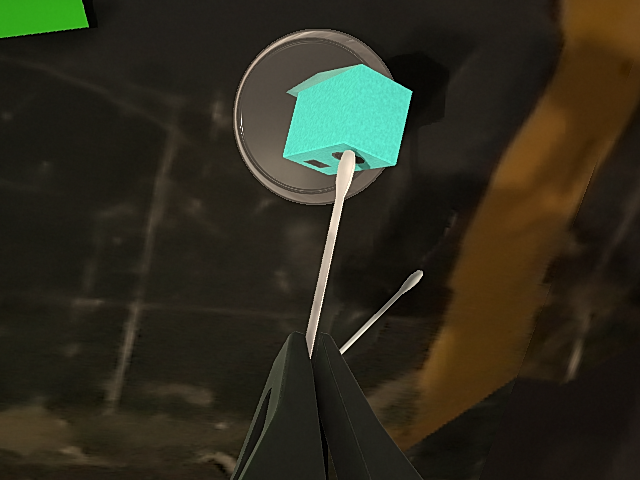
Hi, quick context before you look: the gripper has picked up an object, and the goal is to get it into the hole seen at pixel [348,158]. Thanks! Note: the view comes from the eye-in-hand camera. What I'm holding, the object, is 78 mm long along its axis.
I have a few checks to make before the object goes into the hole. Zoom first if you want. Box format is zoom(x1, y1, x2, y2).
zoom(320, 130, 450, 260)
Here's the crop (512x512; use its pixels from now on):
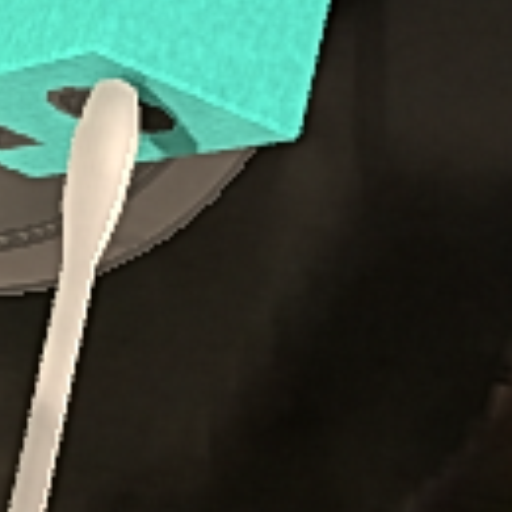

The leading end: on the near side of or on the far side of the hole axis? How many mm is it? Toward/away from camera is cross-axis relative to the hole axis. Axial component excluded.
near side, 9 mm

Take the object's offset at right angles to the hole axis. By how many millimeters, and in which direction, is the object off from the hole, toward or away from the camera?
9 mm toward the camera

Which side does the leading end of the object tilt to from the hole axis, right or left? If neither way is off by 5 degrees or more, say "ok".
ok

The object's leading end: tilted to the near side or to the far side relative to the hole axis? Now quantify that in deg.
far side, 16 degrees

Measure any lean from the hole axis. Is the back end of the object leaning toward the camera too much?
Yes
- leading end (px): (118, 79)
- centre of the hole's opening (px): (110, 110)
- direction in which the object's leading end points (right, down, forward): [0.20, -0.91, 0.37]
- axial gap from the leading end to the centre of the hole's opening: 0 mm
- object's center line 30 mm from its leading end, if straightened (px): (27, 467)
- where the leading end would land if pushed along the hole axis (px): (119, 77)
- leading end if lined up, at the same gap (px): (110, 112)
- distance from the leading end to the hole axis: 9 mm
